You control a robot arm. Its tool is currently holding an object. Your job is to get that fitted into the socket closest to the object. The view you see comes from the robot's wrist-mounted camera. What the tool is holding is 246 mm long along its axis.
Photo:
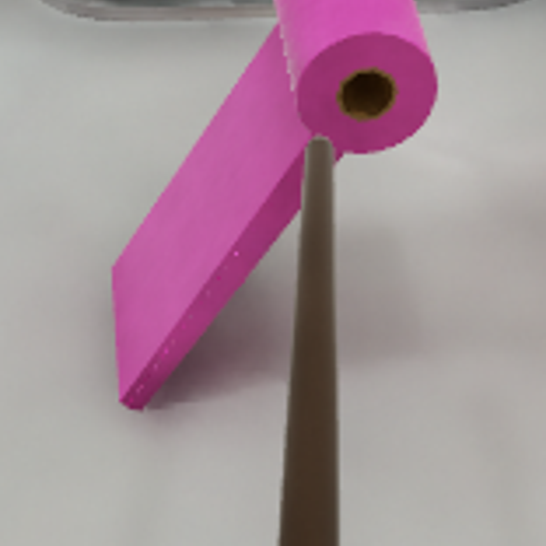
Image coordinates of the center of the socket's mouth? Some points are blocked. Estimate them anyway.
[367, 94]
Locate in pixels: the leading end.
[319, 145]
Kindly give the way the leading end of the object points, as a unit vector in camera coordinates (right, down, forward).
[0.05, -0.49, 0.87]
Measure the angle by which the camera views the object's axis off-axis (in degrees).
23
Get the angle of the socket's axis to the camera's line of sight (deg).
33
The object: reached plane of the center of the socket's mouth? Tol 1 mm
No
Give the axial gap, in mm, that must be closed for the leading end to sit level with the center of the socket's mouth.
10.4 mm
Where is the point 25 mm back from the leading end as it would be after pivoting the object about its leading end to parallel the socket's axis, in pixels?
[341, 247]
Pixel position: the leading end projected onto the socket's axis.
[376, 132]
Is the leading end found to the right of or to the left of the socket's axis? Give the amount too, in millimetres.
8.5 mm left
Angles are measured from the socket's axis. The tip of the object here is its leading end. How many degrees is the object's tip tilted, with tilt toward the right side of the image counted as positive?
5°
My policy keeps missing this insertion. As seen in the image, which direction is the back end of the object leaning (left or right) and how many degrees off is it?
Left, 5 degrees
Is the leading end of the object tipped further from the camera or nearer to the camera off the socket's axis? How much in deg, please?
11 degrees further
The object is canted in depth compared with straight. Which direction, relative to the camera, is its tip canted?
Away from the camera
